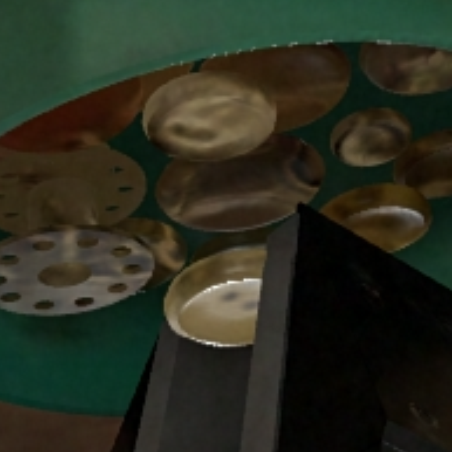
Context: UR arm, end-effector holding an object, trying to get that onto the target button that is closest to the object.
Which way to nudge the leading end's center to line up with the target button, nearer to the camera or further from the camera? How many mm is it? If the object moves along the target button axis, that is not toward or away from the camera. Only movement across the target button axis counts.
5.5 mm nearer
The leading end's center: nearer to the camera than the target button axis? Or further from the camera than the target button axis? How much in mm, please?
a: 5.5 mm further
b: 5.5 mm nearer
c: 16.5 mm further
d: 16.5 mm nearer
a
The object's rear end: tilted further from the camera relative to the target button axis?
no
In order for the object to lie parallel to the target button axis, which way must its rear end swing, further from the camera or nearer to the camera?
further
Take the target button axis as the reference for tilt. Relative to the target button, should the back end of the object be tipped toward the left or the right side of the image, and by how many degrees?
Toward the right side, 4 degrees
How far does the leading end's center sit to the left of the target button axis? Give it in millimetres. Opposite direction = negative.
2.0
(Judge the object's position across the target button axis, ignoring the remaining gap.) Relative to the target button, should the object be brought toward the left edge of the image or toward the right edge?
It should be brought toward the right edge.
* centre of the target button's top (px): (242, 191)
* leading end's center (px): (241, 283)
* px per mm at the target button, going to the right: 7.6
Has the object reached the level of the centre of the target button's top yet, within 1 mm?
no
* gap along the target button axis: 9.9 mm
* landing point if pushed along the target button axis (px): (231, 214)
